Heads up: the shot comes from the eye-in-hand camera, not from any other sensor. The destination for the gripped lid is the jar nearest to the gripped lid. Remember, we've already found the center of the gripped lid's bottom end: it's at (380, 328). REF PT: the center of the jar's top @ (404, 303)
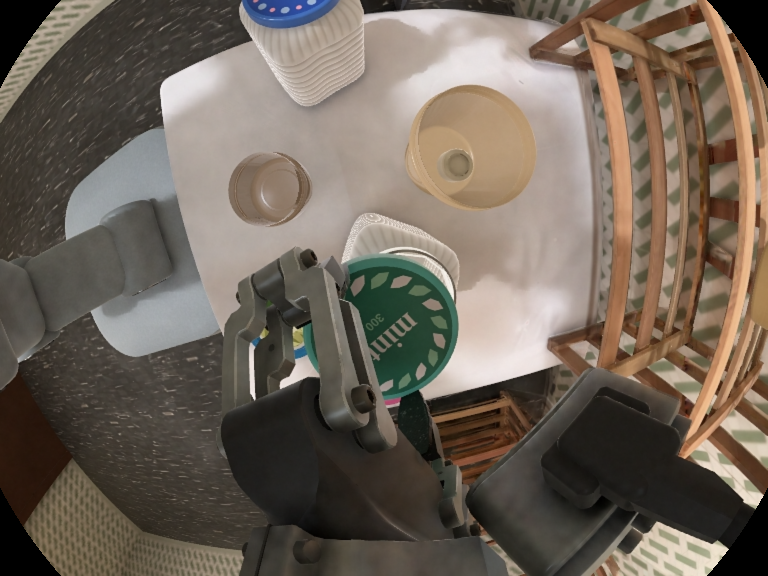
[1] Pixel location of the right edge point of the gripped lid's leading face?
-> (451, 305)

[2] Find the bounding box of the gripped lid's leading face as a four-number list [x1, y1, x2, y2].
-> [305, 253, 453, 390]

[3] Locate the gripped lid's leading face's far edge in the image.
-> (400, 386)

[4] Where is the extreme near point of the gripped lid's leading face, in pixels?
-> (357, 256)

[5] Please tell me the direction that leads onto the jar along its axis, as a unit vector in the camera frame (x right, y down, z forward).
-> [-0.08, -0.30, 0.95]

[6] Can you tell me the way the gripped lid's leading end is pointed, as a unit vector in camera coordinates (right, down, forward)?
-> [-0.10, -0.27, 0.96]

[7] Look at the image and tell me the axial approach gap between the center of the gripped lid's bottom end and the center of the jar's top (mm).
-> 61.7 mm

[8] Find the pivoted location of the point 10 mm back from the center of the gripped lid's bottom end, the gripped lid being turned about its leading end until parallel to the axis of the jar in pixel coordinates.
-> (382, 335)

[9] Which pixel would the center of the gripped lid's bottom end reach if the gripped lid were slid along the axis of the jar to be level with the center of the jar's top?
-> (375, 294)

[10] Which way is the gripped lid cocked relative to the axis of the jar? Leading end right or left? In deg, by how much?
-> Left, 2°

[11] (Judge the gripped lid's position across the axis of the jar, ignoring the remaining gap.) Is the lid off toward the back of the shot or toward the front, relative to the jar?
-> Toward the front

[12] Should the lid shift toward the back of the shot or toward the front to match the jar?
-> Toward the back
